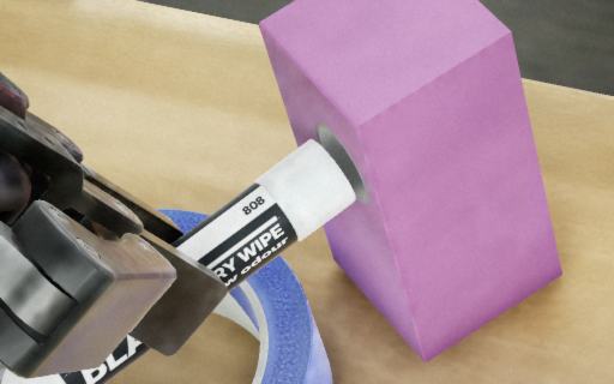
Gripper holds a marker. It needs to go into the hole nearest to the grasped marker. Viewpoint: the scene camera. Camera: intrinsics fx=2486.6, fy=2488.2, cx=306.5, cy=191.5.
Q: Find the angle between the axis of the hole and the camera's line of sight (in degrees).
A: 77°
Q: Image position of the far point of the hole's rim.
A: [334, 168]
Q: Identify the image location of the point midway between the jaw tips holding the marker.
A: [171, 288]
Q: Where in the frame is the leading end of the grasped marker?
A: [333, 169]
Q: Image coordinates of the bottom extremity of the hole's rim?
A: [364, 198]
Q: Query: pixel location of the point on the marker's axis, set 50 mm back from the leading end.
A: [164, 294]
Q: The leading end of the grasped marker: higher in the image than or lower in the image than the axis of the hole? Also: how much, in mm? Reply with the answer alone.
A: Lower, 0.2 mm
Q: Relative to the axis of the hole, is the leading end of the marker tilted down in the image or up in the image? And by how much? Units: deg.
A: Up, 5°
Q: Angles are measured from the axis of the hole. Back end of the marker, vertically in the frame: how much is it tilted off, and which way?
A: 5°, down
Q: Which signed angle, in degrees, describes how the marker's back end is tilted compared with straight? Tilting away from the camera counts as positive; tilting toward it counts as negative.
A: +3°
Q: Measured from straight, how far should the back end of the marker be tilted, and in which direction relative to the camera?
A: 3°, toward the camera
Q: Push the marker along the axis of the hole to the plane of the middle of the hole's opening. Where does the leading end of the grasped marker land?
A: [342, 163]
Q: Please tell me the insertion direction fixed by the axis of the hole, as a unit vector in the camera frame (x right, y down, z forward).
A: [0.83, -0.52, 0.21]
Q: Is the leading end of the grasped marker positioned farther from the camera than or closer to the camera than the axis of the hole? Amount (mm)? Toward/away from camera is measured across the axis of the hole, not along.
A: Farther, 0.2 mm
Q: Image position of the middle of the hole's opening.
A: [342, 163]
